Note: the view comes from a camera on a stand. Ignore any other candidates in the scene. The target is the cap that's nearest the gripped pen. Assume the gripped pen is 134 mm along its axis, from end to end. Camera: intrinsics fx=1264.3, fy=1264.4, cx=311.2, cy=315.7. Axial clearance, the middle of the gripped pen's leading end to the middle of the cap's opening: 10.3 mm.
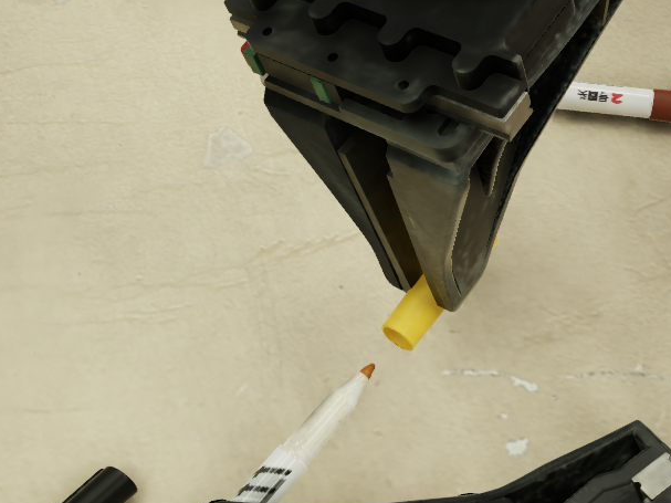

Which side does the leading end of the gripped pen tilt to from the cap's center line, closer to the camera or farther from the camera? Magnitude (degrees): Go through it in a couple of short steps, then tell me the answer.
If it were straight, the gripped pen would be seen about 74° from end-on
It's seen about 76° from end-on
Its rear end leans 76 - 74 = 2° farther from the camera, so its leading end points closer to the camera
Answer: Closer, 2 deg

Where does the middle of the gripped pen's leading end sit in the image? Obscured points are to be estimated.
(374, 364)

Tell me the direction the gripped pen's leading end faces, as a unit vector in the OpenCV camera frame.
[0.65, -0.72, 0.25]

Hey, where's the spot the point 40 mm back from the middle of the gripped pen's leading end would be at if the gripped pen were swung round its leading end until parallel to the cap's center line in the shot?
(285, 479)

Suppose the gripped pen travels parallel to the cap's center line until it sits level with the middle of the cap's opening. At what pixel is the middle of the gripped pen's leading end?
(396, 335)

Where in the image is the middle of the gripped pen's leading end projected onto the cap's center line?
(375, 367)

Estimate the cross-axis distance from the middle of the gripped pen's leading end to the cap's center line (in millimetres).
1.8 mm
